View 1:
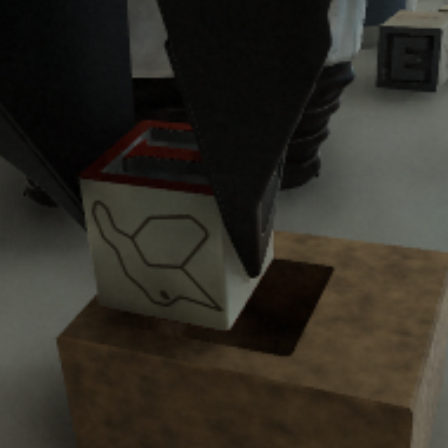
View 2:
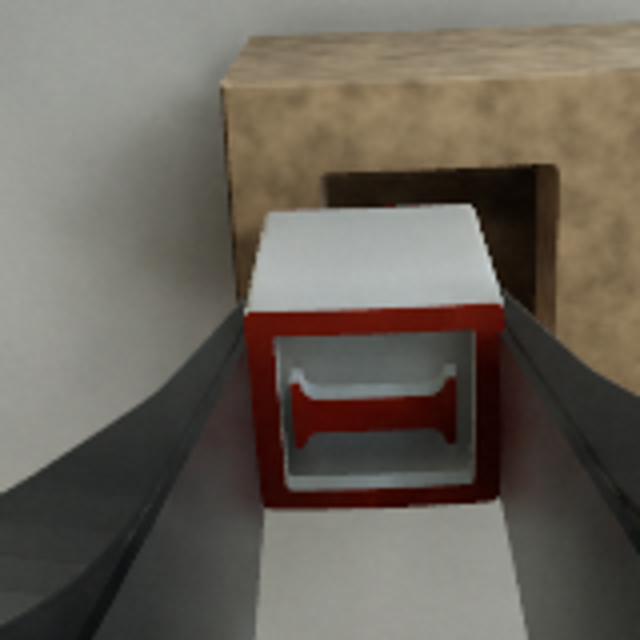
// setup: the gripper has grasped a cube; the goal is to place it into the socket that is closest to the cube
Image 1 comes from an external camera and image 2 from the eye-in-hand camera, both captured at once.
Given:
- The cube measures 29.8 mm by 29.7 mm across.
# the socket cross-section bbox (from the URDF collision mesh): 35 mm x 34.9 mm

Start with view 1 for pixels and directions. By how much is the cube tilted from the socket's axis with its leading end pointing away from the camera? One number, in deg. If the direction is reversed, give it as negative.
2
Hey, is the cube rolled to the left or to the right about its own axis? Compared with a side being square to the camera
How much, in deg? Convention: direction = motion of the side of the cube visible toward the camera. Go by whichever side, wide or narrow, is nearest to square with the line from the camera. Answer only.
Left, 26 degrees
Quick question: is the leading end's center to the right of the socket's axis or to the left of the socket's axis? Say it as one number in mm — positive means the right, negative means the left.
-10
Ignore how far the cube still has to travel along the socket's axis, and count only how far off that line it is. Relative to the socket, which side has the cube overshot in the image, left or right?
Left
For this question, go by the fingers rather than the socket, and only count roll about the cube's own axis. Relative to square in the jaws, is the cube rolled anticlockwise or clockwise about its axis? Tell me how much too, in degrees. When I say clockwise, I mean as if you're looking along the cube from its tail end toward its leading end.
Clockwise, 1 degree
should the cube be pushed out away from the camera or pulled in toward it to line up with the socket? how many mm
pulled in toward the camera, 3 mm
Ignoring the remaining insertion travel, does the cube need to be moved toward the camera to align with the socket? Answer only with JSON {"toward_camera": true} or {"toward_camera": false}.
{"toward_camera": true}
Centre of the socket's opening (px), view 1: (236, 295)
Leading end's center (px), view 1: (188, 280)
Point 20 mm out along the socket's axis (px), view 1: (231, 213)
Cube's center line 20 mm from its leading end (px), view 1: (181, 200)
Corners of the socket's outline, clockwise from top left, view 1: (193, 246), (335, 266), (290, 358), (128, 326)
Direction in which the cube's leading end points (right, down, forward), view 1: [0.09, 0.86, 0.51]
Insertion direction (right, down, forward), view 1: [0.09, 0.87, 0.48]
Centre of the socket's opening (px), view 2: (441, 278)
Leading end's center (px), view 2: (372, 299)
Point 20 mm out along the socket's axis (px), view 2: (452, 341)
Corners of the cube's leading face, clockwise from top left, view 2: (264, 210), (474, 203), (473, 378), (278, 385)
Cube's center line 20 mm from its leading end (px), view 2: (376, 370)
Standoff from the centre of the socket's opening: 3 mm
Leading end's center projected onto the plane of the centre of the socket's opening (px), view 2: (372, 291)
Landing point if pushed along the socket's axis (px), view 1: (189, 292)
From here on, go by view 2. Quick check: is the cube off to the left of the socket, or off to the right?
It's off to the left.
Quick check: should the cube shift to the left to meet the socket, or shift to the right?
It should shift to the right.
